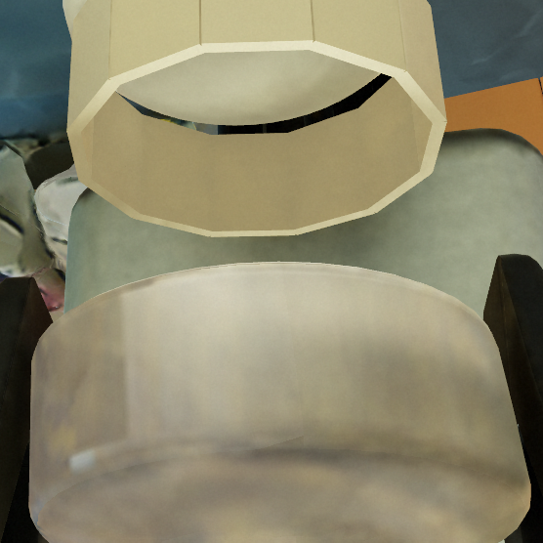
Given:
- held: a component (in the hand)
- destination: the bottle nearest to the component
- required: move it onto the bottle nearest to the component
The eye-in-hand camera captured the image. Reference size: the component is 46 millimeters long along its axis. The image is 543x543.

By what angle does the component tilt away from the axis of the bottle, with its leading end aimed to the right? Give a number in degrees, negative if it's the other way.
1
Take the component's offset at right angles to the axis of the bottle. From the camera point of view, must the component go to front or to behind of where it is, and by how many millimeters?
To front, 2.7 mm
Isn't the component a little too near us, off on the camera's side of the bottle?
No
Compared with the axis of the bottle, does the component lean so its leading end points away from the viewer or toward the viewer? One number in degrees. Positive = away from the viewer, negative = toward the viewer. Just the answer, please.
1
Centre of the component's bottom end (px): x=260, y=356
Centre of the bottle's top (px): x=255, y=152
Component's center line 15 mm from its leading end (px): x=264, y=513
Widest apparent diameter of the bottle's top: 376 px
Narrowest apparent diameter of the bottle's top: 196 px
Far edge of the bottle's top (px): x=258, y=237
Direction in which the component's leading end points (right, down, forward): [0.02, -0.85, 0.53]
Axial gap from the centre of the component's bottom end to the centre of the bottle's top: 21.4 mm
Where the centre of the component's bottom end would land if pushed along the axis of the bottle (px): x=253, y=165
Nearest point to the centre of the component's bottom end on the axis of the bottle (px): x=262, y=346
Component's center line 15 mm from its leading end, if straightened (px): x=266, y=514
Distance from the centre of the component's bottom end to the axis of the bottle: 2.7 mm
